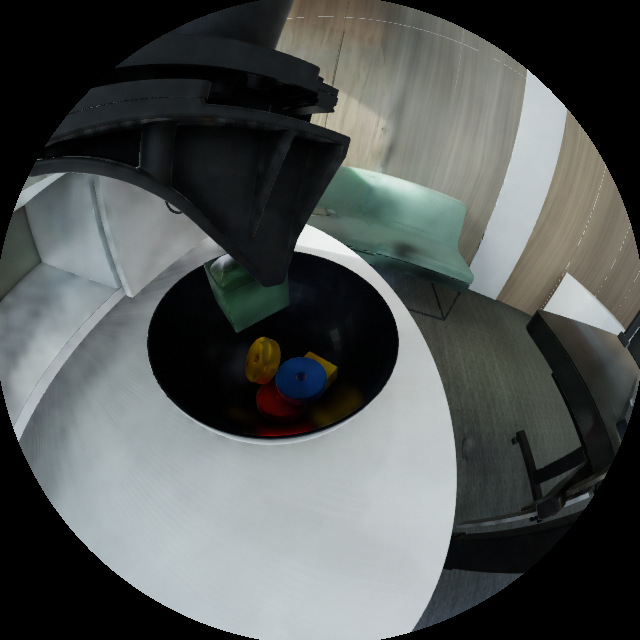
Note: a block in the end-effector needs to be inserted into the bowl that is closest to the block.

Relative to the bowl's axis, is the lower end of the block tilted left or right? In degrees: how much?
6° right

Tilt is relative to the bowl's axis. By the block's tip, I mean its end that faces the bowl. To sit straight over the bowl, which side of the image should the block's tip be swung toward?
Left

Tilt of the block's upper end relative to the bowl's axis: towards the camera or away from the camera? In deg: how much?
5° towards

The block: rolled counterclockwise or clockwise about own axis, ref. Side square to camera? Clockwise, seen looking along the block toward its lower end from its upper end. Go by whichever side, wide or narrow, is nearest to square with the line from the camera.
counterclockwise

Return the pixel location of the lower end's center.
(250, 301)

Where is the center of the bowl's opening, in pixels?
(272, 306)

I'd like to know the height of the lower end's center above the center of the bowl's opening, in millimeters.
3.7

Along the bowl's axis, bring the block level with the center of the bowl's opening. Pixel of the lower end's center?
(251, 306)

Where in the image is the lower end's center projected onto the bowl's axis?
(272, 302)

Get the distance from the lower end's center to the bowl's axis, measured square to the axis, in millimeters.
14.3
